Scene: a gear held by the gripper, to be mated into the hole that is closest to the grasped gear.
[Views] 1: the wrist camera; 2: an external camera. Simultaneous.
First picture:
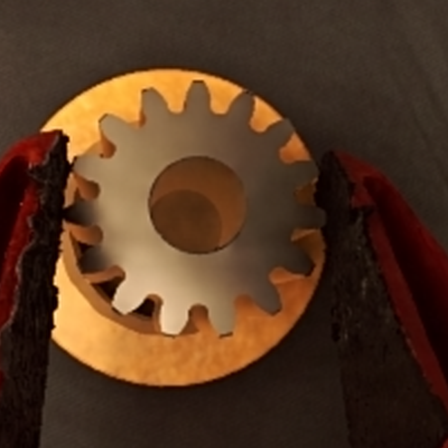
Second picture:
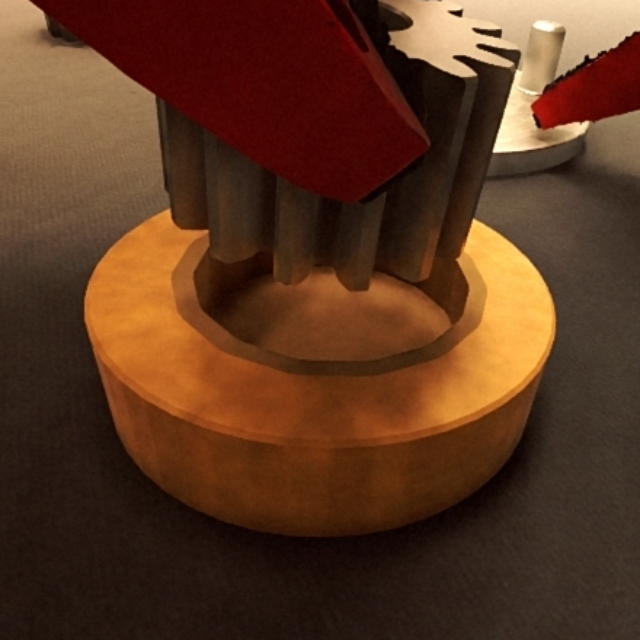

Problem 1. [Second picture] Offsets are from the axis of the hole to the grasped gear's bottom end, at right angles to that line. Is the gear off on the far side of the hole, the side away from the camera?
No
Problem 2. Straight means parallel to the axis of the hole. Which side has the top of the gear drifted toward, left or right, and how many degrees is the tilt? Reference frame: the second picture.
Right, 4°
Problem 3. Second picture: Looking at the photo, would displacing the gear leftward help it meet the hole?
No
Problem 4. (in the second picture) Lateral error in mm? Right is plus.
-2 mm
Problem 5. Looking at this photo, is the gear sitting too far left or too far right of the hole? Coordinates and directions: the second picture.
It's sitting too far left.
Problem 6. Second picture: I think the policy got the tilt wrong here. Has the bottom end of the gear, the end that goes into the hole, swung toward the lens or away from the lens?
away
